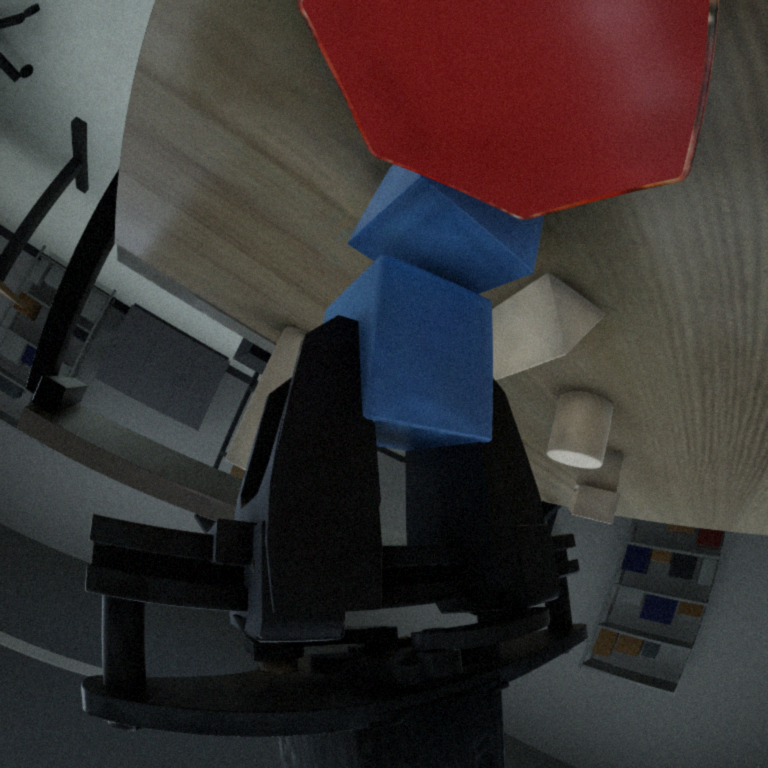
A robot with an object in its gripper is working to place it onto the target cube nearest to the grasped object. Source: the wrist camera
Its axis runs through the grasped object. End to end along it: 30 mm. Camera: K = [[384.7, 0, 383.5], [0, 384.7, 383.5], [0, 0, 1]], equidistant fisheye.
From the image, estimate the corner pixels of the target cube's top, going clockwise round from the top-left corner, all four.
[345, 243], [419, 176], [534, 274], [442, 308]

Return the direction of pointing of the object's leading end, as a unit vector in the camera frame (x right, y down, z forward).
[0.09, -0.95, 0.28]

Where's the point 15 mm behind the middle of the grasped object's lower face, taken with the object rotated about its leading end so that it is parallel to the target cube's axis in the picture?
[380, 363]

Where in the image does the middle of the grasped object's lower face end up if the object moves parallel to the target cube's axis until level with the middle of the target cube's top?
[415, 276]

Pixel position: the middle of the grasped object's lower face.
[404, 303]

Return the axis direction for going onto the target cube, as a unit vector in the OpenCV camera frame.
[0.35, -0.89, 0.28]

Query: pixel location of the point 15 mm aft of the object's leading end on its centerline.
[399, 367]

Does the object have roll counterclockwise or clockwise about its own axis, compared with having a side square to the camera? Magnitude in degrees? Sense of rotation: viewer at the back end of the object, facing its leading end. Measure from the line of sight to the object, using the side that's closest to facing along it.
30° clockwise

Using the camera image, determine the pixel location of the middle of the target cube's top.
[433, 255]

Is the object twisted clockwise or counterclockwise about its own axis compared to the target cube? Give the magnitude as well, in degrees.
1° counterclockwise

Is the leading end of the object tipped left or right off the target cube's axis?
Left

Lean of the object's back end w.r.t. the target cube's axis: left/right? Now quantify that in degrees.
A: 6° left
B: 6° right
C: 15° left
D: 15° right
D

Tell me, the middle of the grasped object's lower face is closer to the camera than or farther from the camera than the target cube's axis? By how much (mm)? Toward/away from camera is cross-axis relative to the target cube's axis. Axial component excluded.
10 mm farther

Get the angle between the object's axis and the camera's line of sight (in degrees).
61
